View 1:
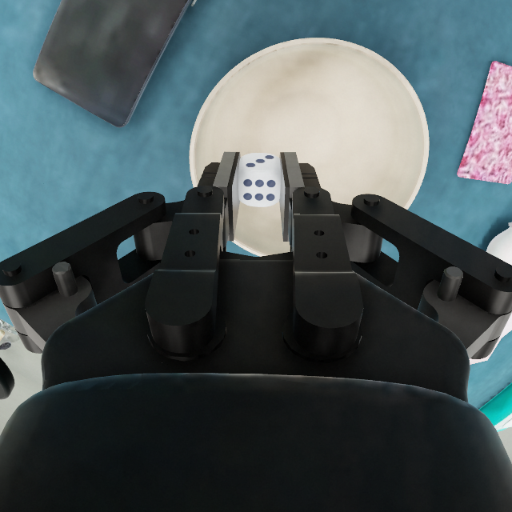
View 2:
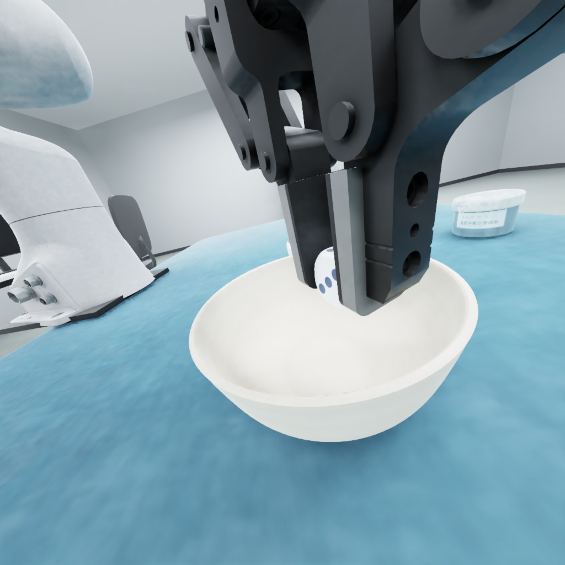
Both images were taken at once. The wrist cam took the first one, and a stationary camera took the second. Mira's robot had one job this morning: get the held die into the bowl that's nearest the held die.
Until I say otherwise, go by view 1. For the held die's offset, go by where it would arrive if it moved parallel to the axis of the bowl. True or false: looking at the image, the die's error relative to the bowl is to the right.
False
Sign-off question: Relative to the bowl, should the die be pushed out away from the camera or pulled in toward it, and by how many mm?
Out away from the camera, 6.0 mm
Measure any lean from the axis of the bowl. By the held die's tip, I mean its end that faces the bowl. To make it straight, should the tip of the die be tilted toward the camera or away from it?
The tip should be tilted 5° away from the camera.
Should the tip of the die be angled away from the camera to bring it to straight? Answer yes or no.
yes
